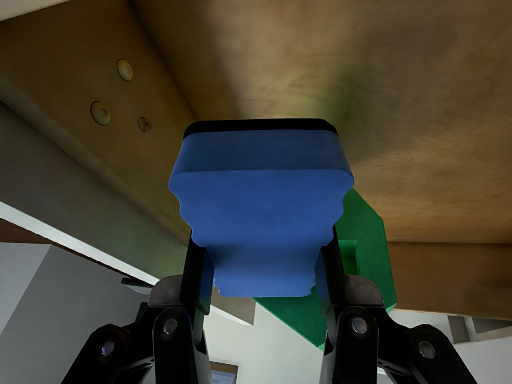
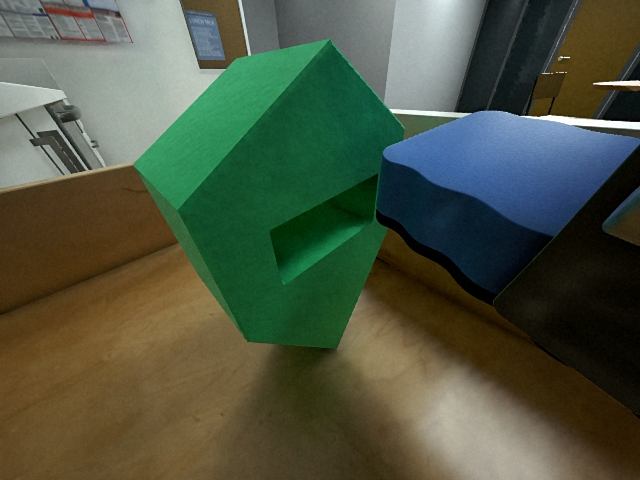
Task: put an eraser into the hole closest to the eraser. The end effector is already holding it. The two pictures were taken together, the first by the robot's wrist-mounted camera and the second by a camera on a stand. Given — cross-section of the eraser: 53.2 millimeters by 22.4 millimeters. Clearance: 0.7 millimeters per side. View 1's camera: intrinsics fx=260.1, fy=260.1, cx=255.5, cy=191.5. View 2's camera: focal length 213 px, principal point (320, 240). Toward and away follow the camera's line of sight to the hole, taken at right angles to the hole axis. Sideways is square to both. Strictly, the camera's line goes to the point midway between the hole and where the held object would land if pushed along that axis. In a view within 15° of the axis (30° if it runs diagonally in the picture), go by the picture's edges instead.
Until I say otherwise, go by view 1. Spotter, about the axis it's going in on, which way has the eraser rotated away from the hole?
Counterclockwise
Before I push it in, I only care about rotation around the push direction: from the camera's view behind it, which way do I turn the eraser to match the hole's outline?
Clockwise
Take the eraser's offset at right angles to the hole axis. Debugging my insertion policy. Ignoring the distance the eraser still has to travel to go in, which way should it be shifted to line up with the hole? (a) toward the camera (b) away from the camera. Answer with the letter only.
b
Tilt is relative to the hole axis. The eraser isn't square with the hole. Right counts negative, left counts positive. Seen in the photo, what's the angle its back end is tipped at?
-15°
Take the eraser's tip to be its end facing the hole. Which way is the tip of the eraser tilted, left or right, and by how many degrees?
Left, 15 degrees
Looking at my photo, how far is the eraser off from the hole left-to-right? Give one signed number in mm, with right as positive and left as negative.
-35 mm
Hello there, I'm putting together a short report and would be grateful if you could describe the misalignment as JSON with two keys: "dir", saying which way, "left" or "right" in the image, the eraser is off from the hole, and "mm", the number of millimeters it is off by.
{"dir": "left", "mm": 35}
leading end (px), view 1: (264, 278)
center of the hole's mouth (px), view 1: (315, 256)
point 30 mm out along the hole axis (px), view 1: (310, 239)
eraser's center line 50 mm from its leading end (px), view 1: (263, 238)
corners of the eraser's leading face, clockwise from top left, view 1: (229, 261), (300, 260), (303, 297), (226, 297)
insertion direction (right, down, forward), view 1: [0.28, 0.54, 0.80]
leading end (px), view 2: (424, 160)
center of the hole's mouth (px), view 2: (335, 224)
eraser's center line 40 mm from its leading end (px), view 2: (565, 220)
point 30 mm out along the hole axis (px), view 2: (409, 260)
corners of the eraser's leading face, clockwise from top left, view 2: (379, 147), (478, 109), (454, 169), (372, 210)
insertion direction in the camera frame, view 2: [-0.70, -0.40, 0.59]
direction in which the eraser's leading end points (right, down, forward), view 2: [-0.52, -0.58, 0.62]
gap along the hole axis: 17 mm
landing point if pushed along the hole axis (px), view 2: (382, 153)
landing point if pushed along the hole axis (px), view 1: (271, 285)
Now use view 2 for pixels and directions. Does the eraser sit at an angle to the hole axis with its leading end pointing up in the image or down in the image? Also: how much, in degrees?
up, 12°
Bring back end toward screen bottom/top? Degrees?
Toward screen top, 12°
